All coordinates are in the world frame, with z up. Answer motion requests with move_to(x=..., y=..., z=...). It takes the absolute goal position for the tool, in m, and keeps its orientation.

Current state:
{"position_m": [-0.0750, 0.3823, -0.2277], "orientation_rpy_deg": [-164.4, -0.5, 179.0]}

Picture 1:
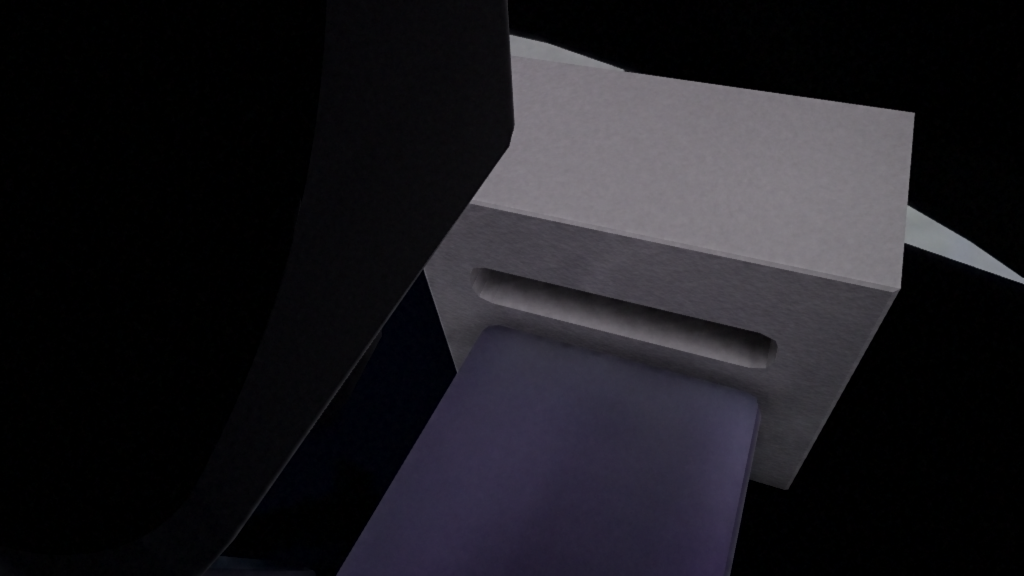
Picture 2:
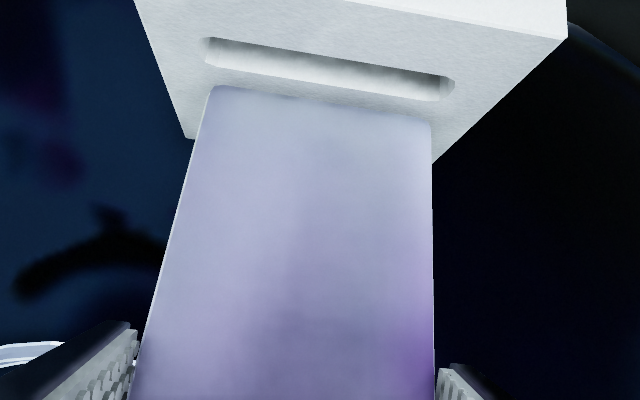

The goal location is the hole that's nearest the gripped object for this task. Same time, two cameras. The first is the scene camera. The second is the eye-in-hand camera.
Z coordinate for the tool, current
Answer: -0.2277
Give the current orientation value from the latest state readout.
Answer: [-164.4, -0.5, 179.0]
